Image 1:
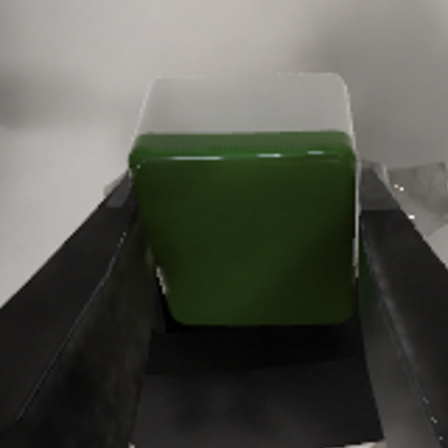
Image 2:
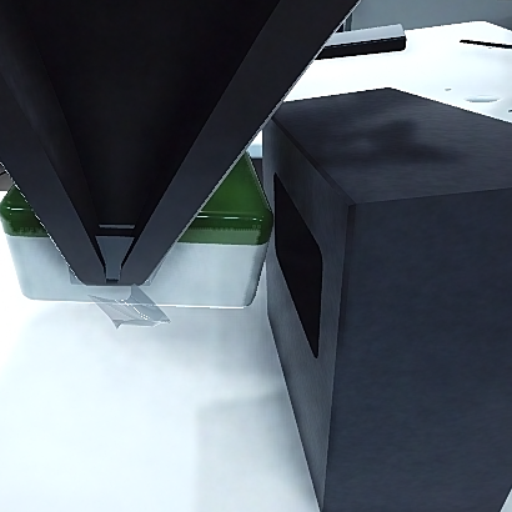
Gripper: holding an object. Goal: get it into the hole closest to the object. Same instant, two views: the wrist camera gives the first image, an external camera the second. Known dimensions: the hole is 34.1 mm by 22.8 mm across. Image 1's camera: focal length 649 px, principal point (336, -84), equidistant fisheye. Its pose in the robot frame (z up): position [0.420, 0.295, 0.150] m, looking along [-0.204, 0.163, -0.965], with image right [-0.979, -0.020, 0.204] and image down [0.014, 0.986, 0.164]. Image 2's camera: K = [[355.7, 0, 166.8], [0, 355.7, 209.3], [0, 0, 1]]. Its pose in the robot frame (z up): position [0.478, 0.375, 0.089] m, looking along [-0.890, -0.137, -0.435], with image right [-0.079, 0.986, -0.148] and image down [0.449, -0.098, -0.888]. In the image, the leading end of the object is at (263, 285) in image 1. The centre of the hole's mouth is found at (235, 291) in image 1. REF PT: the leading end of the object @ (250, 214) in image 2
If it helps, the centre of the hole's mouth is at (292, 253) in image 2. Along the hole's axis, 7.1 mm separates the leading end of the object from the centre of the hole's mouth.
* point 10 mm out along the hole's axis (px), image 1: (231, 255)
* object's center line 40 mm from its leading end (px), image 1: (243, 129)
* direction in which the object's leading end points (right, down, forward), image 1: [0.01, 0.94, 0.35]
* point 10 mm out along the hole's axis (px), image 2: (241, 258)
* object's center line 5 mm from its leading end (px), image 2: (225, 213)
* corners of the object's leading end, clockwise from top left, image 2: (245, 135), (280, 218), (255, 311), (232, 212)
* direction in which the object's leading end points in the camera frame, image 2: [1.00, 0.04, 0.01]
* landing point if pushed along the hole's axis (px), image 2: (285, 211)
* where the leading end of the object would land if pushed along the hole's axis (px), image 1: (265, 310)
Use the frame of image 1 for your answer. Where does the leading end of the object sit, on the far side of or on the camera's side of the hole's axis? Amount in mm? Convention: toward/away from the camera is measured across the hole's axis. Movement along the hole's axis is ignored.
camera's side, 6.5 mm
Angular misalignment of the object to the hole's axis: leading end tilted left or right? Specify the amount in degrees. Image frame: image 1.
right, 2.4 deg
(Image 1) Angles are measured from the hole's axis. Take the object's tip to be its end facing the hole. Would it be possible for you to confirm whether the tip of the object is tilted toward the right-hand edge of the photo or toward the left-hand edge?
It is tilted toward the right-hand edge.
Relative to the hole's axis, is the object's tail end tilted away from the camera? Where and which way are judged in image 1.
no
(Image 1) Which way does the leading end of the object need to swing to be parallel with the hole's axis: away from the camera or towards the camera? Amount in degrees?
towards, 10.8 deg
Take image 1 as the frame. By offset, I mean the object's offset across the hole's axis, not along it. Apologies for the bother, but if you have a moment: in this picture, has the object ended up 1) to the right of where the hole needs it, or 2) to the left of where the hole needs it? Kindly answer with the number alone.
1
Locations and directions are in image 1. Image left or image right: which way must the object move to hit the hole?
Image left
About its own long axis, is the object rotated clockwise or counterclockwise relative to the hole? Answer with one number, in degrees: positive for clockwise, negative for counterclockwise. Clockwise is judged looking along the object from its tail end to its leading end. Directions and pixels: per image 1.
+7.7
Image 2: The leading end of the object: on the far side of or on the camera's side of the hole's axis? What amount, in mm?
far side, 1.1 mm
